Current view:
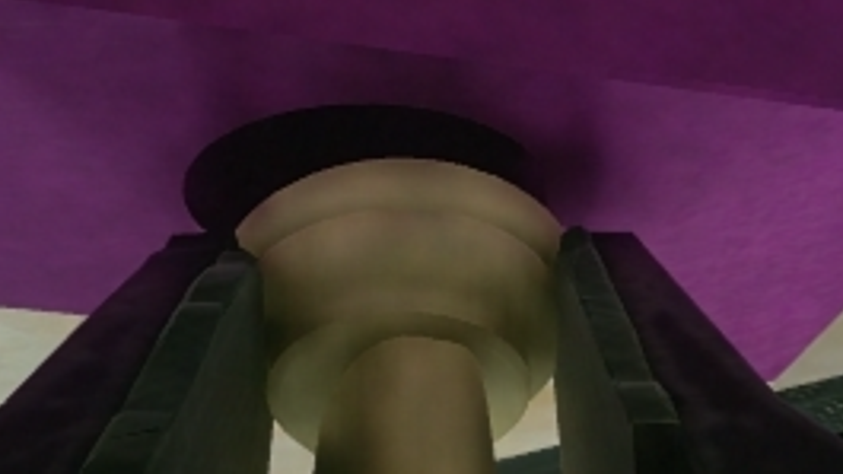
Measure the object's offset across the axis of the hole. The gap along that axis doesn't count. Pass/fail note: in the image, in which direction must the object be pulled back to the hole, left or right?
Left
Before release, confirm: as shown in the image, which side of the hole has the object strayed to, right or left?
Right
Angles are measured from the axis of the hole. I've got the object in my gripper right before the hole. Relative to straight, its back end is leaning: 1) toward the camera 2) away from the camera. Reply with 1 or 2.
1
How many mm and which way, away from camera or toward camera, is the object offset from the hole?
2 mm away from the camera.
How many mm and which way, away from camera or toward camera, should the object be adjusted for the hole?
2 mm toward the camera.
